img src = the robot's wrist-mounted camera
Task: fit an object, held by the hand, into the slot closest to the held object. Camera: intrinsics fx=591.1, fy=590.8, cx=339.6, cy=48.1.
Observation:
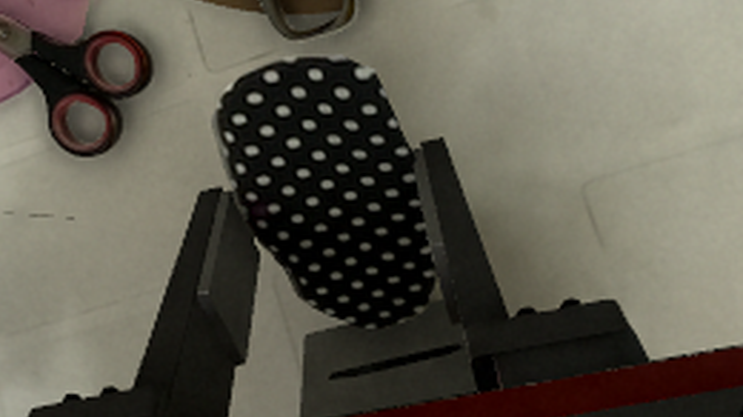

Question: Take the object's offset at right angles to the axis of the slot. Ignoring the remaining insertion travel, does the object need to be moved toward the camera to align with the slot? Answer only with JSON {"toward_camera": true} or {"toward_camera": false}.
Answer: {"toward_camera": true}

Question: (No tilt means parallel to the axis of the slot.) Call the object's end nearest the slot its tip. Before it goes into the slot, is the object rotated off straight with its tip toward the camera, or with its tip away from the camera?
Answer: It's rotated with its tip away from the camera.

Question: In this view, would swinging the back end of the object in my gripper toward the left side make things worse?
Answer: No

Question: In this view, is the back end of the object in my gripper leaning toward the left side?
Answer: No

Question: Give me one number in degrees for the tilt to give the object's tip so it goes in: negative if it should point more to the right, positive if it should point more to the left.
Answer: -2°

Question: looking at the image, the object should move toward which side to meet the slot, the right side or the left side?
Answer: the left side

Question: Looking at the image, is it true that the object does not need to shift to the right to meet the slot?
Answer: Yes

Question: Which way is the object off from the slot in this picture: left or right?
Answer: right
